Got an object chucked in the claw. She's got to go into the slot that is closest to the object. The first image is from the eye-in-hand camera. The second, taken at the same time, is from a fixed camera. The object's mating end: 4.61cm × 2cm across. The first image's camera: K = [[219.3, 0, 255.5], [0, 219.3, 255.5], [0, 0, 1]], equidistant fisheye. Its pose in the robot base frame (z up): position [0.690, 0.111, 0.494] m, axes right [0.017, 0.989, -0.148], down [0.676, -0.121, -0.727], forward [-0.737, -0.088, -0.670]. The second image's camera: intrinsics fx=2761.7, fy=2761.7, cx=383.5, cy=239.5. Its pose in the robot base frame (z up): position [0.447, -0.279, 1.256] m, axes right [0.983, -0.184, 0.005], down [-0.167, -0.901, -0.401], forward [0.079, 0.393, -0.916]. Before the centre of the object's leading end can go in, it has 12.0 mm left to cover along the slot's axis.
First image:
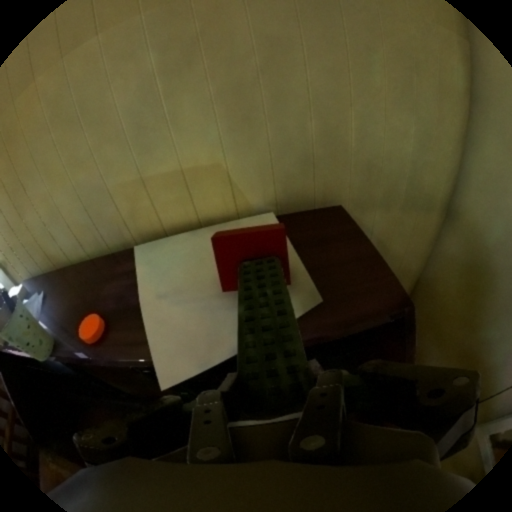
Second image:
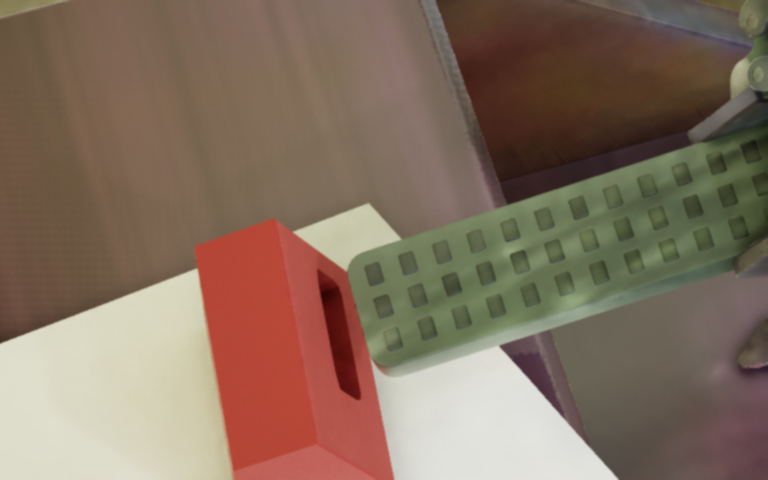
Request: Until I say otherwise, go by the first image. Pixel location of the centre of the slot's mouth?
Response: [261, 266]
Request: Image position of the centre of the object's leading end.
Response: [259, 265]
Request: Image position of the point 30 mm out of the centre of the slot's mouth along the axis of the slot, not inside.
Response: [260, 276]
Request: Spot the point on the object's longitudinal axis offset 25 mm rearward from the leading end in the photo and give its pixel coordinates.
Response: [261, 278]
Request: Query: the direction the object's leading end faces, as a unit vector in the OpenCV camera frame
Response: [-0.05, -0.50, 0.86]
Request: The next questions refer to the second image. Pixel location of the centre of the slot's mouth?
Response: [339, 335]
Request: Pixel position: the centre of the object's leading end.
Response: [361, 321]
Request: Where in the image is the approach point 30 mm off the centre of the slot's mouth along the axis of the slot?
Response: [412, 310]
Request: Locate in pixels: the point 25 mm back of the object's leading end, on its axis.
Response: [426, 300]
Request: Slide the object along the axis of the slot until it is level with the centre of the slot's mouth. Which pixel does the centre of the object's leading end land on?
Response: [332, 331]
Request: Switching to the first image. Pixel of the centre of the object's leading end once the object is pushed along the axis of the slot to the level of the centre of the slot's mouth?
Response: [260, 261]
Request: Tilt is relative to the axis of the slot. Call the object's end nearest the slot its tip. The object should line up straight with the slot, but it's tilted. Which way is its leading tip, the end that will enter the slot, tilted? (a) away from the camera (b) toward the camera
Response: b
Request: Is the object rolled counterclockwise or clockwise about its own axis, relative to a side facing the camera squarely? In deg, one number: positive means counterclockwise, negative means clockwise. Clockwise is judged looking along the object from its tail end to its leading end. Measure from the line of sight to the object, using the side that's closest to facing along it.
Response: 4.8
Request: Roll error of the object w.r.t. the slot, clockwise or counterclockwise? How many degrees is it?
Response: 3.1° counterclockwise
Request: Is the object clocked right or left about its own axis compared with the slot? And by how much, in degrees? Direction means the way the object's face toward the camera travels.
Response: 3.1° left
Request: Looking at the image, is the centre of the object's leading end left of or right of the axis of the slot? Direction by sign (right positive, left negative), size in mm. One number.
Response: -1.6
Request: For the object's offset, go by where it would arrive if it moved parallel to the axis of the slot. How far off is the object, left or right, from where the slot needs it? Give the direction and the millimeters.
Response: 1.6 mm left
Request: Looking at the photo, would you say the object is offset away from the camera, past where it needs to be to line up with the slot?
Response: No
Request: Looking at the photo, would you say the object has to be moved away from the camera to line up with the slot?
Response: Yes
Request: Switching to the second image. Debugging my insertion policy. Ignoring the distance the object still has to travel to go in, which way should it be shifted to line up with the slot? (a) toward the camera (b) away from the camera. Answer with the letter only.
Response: b
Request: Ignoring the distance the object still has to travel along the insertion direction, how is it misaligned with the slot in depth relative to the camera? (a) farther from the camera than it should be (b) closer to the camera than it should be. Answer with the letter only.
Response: b
